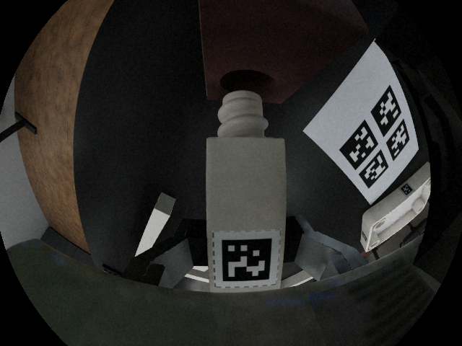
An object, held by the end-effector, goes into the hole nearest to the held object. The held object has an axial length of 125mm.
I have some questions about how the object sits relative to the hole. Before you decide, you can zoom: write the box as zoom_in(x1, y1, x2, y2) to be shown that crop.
zoom_in(120, 20, 370, 270)
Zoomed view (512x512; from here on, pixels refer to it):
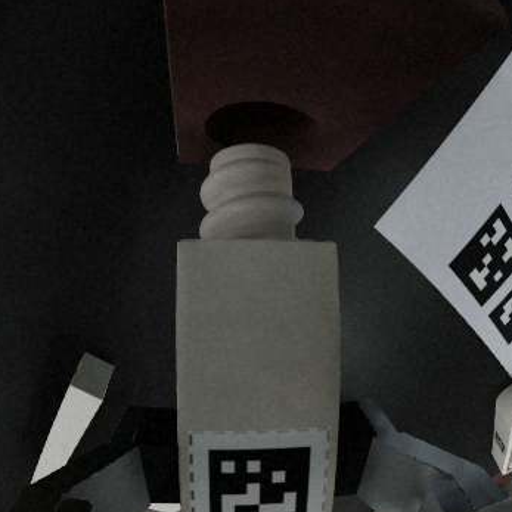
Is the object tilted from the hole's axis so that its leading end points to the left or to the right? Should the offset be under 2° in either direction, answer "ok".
ok
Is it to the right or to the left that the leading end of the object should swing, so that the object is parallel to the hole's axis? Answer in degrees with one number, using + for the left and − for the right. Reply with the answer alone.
-1
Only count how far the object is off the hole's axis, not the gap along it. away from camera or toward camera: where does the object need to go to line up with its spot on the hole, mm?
toward camera, 11.7 mm
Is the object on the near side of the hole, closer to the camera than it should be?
No
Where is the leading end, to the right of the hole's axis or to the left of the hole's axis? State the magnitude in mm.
Left, 3.2 mm
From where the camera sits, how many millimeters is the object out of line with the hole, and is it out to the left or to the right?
3.2 mm, to the left
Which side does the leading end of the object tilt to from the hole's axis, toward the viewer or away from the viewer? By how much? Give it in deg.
Away, 7°
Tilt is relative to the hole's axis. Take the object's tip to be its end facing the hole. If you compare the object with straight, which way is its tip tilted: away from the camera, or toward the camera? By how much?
Away from the camera, 7 degrees
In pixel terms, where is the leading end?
(250, 163)
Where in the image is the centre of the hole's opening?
(262, 129)
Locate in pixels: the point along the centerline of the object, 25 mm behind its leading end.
(252, 256)
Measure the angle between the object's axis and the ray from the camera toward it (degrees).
61°
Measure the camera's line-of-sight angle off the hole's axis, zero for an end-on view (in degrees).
62°
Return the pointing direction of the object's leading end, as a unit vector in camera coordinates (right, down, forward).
[-0.01, -1.00, 0.07]
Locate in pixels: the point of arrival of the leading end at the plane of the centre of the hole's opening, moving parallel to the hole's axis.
(249, 149)
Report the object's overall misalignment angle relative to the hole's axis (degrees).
7°
